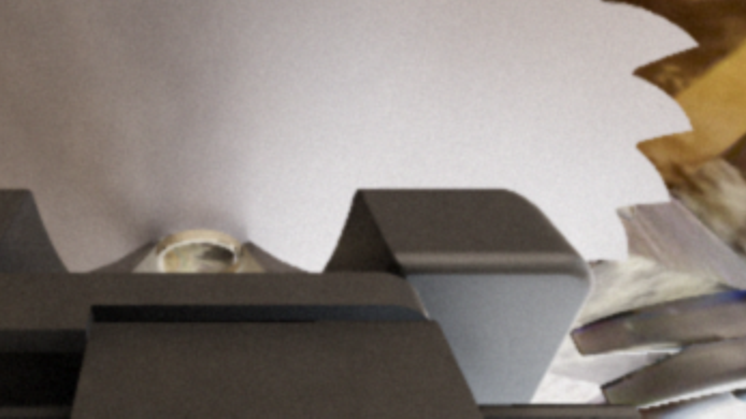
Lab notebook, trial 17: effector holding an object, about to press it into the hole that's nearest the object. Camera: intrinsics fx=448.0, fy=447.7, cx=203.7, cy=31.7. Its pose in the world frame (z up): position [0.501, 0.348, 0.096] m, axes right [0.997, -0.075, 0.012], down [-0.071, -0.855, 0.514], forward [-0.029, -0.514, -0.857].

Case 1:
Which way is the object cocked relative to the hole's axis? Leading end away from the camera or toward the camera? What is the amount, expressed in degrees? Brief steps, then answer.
If it were straight, the object would be seen about 57° from end-on
It's seen about 61° from end-on
Its rear end leans 61 - 57 = 4° away from the camera, so its leading end points toward the camera
So: toward, 4 degrees

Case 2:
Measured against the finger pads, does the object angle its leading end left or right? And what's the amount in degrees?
Hard to tell from this view: somewhere between 23 degrees left and 27 degrees right. A closer look or another angle would help.

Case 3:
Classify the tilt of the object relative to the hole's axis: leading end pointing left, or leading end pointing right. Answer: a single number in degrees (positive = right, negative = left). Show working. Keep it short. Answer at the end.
Leading end at [200, 255]
10 mm back along its center line: [199, 285]
If it were straight, that would be at [200, 284]
The difference has a component of 0.3 px left
At about 3.13 px/mm, that's 0.3 / 3.13 = 0.1 mm
Its rear end leans asin(0.1 / 10) = 1° that way, so its leading end points right
So: 1

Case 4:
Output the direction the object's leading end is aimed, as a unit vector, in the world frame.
[0.01, 0.05, -1.00]

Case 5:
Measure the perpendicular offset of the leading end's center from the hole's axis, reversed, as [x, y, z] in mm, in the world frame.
[-3.7, -4.7, 0.0]

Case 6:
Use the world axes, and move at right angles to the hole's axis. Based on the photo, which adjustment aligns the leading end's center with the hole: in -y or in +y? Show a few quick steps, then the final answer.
Move right ≈ -3.3 mm, along [1.00, -0.09, 0.00]
Move away from the camera ≈ 5.0 mm, along [-0.09, -1.00, 0.00]
y: -3.3 × -0.09 + 5.0 × -1.0 = -4.7 mm
So: -y

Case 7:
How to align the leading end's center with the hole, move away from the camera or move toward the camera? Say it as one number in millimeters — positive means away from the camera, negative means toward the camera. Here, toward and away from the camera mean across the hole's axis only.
5.0

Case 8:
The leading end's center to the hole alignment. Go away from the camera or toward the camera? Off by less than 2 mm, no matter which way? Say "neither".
away

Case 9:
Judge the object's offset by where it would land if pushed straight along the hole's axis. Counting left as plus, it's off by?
-3.3 mm

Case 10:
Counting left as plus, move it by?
3.3 mm

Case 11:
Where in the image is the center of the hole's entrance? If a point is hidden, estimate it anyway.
[190, 259]

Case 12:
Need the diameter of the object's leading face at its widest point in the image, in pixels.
90 px

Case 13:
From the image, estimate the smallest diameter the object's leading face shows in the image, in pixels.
49 px

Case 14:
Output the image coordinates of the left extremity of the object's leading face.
[155, 254]

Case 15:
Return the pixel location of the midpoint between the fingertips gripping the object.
[198, 252]

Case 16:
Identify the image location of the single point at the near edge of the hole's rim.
[190, 231]

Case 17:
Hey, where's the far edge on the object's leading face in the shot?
[199, 278]

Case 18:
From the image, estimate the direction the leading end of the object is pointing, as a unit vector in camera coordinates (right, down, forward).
[0.00, -0.56, 0.83]

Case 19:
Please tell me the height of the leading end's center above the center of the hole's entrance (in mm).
1.6 mm

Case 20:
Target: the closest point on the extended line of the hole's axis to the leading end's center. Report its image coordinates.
[190, 263]

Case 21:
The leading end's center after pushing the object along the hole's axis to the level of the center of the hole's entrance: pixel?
[200, 250]
